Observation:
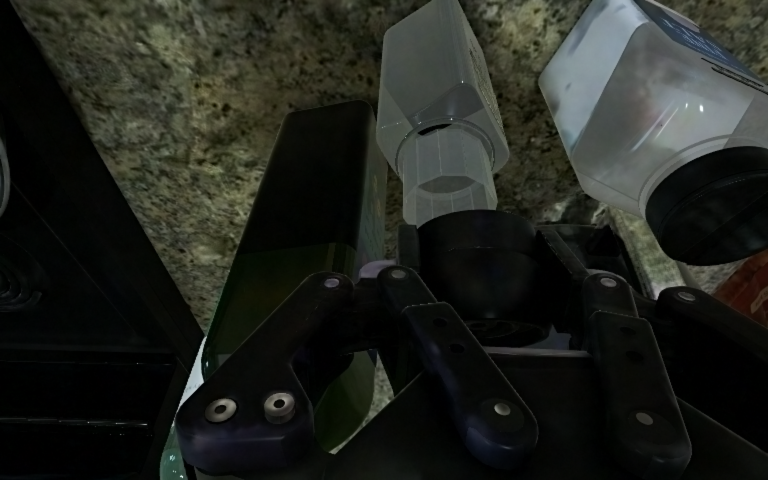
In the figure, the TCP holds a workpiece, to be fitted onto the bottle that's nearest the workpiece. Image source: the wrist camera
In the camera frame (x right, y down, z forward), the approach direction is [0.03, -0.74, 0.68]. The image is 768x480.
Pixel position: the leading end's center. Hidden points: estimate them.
(472, 238)
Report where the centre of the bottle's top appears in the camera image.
(449, 209)
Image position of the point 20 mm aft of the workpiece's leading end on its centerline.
(475, 286)
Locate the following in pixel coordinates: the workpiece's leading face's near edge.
(469, 209)
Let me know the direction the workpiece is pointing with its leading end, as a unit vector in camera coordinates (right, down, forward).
[0.02, -0.90, 0.44]
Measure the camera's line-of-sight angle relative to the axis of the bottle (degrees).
44
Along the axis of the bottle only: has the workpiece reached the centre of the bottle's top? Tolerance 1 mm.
no
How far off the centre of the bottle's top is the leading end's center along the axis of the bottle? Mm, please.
22.2 mm
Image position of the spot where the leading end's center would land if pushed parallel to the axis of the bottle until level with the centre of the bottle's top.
(466, 200)
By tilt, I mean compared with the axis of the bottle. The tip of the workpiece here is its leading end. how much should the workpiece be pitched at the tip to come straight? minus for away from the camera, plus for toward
-17°
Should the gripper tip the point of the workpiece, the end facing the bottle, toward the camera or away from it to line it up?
Away from it
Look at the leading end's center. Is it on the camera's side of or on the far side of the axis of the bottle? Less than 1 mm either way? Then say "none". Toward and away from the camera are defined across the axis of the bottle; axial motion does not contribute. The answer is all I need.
camera's side
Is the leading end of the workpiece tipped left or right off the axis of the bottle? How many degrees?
3° right
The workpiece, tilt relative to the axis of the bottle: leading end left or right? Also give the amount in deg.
3° right
